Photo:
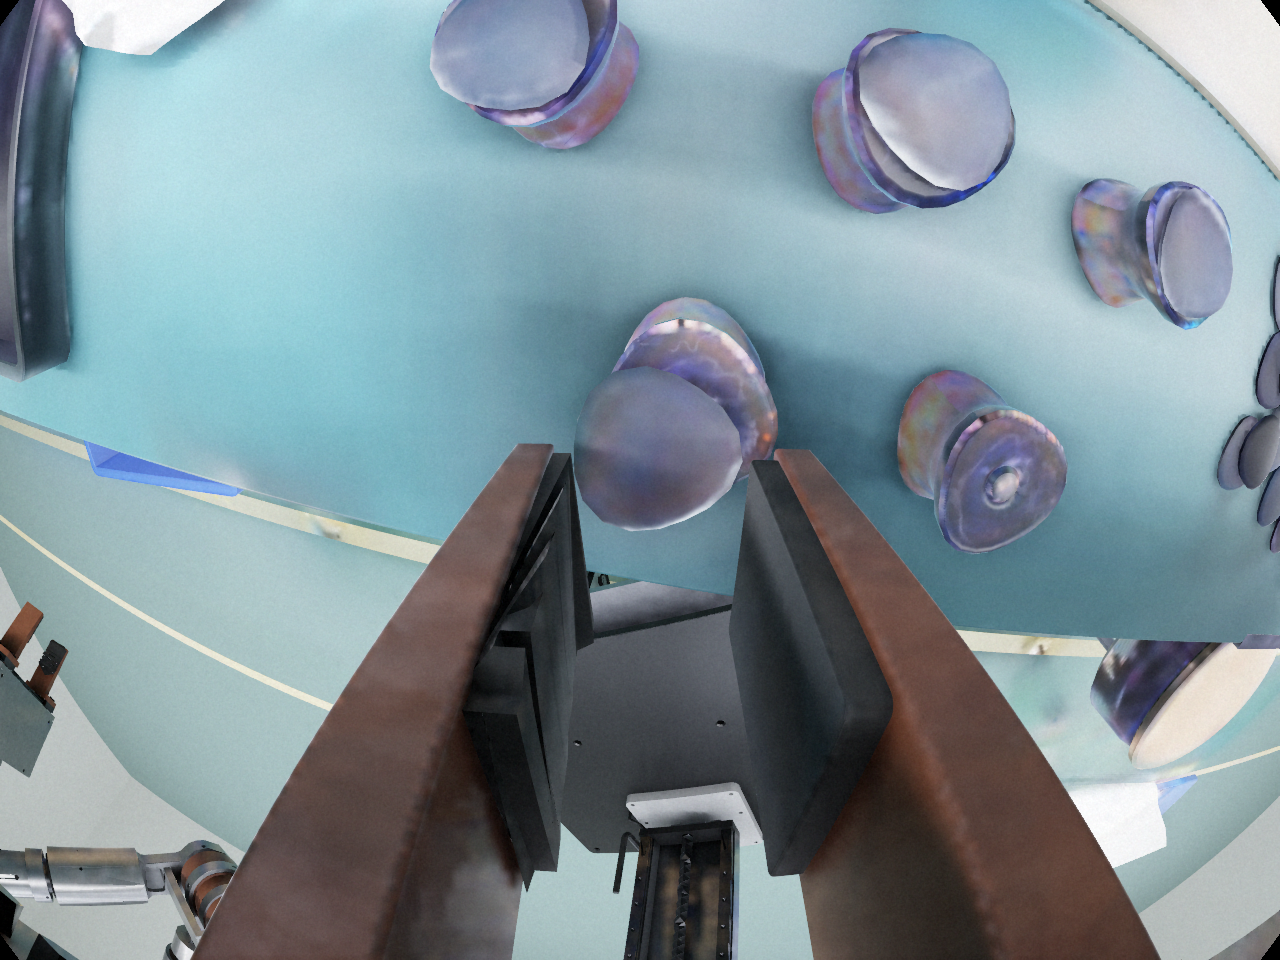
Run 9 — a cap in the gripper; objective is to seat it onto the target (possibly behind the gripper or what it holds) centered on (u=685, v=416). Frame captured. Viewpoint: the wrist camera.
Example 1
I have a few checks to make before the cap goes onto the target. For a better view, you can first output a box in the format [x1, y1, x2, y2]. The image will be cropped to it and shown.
[430, 200, 830, 600]
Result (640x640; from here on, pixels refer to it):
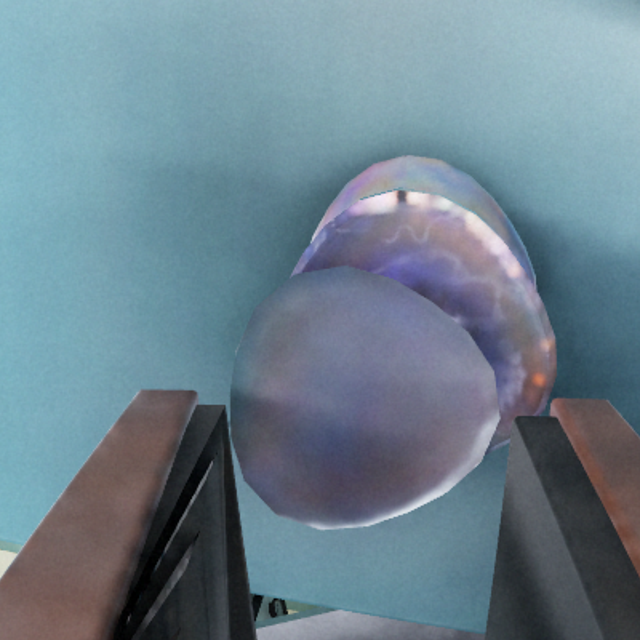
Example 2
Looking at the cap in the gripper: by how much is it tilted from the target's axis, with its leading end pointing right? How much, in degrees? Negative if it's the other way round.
-5
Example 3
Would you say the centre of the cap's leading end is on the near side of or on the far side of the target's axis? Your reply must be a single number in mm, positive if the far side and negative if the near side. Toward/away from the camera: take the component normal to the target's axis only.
3
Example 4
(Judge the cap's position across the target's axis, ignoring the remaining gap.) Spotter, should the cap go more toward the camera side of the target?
Yes
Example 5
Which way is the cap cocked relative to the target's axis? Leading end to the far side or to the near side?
far side
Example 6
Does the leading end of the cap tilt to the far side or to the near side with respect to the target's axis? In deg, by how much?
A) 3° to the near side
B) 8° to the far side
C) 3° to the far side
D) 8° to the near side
B
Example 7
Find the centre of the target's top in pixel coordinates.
[409, 346]
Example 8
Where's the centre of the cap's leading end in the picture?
[357, 402]
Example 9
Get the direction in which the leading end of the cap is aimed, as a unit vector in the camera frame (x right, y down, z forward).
[0.00, -0.33, 0.94]
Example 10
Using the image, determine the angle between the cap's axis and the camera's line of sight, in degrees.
17
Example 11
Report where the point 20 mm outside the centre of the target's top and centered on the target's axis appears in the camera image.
[396, 463]
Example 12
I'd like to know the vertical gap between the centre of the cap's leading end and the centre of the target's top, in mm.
5
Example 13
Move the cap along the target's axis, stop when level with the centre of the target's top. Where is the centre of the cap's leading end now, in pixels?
[362, 377]
